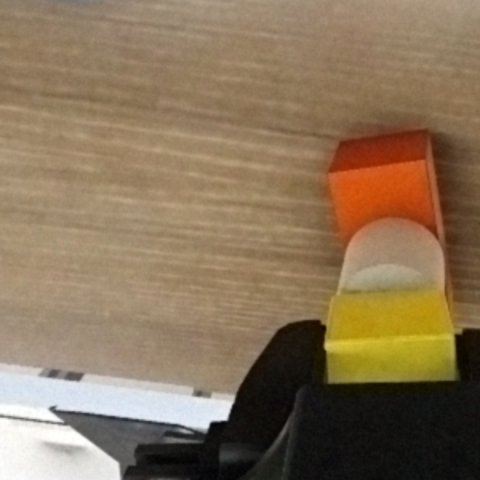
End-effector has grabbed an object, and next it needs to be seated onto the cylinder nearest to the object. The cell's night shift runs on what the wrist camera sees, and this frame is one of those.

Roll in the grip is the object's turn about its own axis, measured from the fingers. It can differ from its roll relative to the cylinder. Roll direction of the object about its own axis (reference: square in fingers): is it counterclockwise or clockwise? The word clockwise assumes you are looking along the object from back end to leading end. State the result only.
Counterclockwise
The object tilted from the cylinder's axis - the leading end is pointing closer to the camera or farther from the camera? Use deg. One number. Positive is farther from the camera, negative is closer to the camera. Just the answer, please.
9.6
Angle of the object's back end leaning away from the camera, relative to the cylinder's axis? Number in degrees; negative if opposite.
-9.6
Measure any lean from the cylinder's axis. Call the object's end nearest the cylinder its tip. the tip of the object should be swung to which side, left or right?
right
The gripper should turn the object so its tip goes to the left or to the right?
So the tip goes to the right.
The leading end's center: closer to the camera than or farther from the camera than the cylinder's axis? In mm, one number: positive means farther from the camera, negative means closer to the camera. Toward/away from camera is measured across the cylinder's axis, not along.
6.2
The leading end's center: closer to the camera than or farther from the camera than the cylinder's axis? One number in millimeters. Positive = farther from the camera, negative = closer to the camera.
6.2
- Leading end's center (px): [390, 342]
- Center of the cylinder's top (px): [389, 314]
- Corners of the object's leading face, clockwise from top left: [330, 294], [444, 288], [446, 388], [339, 393]
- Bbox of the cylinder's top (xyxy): [333, 264, 444, 359]
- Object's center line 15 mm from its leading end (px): [391, 367]
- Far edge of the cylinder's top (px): [384, 359]
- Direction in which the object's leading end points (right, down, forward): [-0.01, -0.35, 0.94]
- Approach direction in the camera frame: [0.06, -0.50, 0.87]
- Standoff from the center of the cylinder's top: 4.1 mm
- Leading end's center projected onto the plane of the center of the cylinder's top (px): [391, 333]
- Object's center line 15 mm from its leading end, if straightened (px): [387, 376]
